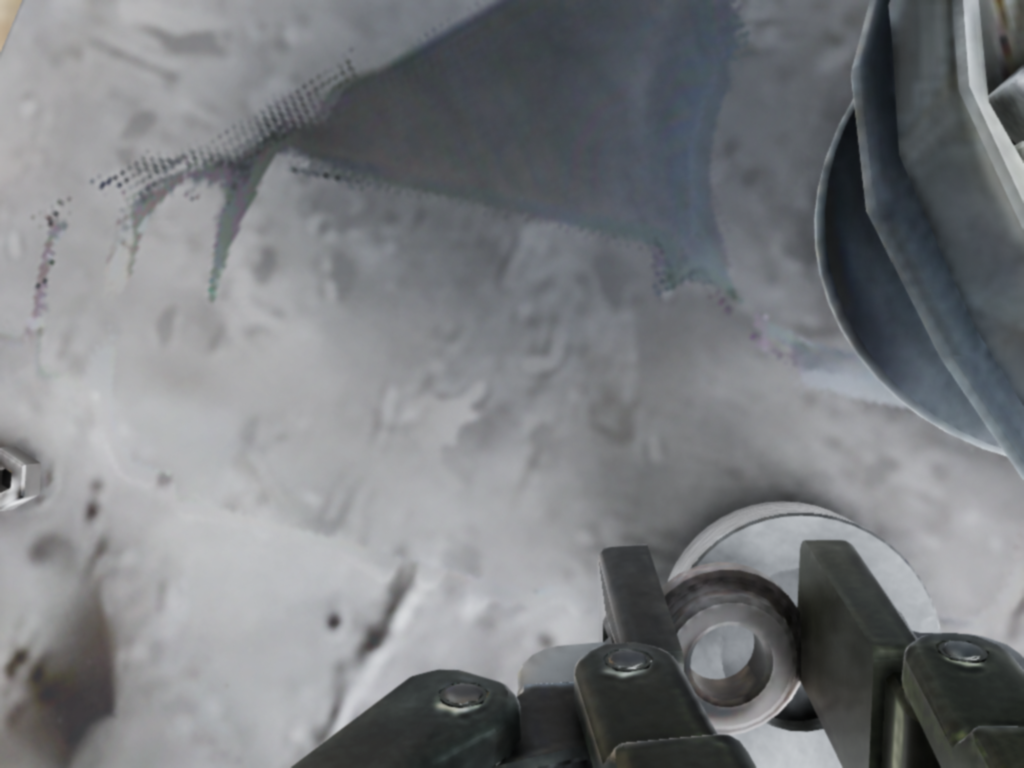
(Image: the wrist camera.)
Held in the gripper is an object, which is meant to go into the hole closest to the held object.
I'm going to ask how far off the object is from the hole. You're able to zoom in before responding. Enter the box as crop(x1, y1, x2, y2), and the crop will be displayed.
crop(490, 248, 1010, 768)
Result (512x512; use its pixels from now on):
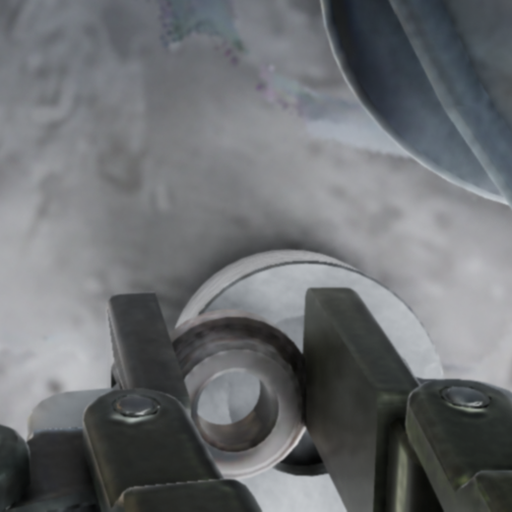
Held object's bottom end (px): (223,388)
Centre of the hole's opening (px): (308,395)
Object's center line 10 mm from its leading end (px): (235,409)
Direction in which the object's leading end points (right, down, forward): [0.00, -0.08, 1.00]
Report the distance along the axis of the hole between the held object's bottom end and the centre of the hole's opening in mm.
Unclear from nearly end-on: probably 3 to 23 mm. A side view would settle it.
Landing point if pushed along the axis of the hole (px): (218,376)
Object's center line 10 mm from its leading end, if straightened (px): (229,402)
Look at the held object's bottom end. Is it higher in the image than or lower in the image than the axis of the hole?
Higher
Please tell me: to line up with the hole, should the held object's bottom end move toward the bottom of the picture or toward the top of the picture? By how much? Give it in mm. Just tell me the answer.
2.9 mm down
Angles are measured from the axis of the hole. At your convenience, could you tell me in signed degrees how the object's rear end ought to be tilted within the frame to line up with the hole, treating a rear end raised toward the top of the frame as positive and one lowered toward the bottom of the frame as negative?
+6°
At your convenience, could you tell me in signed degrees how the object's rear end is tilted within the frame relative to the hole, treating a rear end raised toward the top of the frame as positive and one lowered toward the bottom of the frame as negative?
-6°
